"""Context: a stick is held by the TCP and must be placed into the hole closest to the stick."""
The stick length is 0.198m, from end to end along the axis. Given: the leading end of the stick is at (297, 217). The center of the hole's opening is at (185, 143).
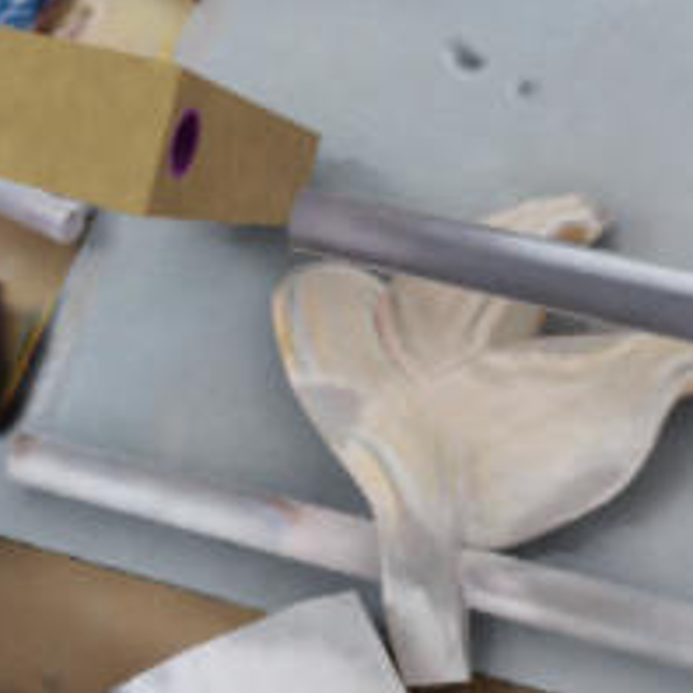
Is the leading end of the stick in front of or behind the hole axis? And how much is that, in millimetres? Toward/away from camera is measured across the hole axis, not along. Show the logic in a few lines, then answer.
Leading end at (297, 217), hole at (185, 143)
Gap along the axis ≈ 17.6 mm
Pushed straight in, it lands at (156, 180)
Its miss has a component of 18.7 px toward the viewer
Scale that way ≈ 2.91 px/mm
Offset = 18.7 / 2.91 = 6.4 mm
Answer: In front, 6.4 mm

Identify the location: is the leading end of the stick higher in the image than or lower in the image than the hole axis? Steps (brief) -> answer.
Leading end at (297, 217), hole at (185, 143)
Gap along the axis ≈ 17.6 mm
Pushed straight in, it lands at (156, 180)
Its miss has a component of 43.6 px toward the bottom of the picture
Scale that way ≈ 8.28 px/mm
Offset = 43.6 / 8.28 = 5.3 mm
Answer: Lower
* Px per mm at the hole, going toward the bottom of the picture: 8.0
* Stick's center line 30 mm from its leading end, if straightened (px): (578, 292)
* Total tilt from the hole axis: 3°
